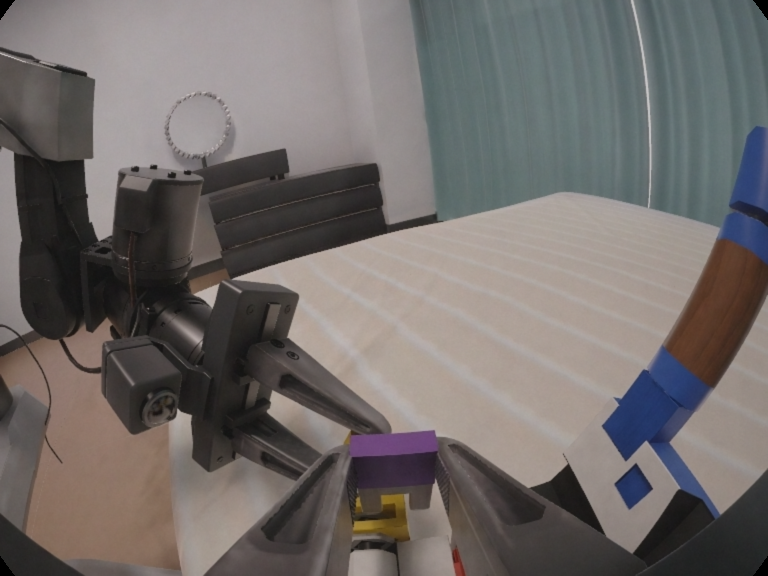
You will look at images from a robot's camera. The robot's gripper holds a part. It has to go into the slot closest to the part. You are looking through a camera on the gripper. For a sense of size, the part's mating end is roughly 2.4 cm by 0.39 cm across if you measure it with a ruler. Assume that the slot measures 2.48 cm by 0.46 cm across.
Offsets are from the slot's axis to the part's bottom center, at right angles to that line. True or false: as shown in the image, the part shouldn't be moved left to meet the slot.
False
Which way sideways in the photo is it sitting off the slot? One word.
right
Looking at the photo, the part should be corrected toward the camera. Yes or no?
No
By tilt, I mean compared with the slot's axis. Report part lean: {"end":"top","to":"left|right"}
{"end":"top","to":"right"}
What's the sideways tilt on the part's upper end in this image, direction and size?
Right, 5°
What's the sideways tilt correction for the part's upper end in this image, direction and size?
Left, 5°
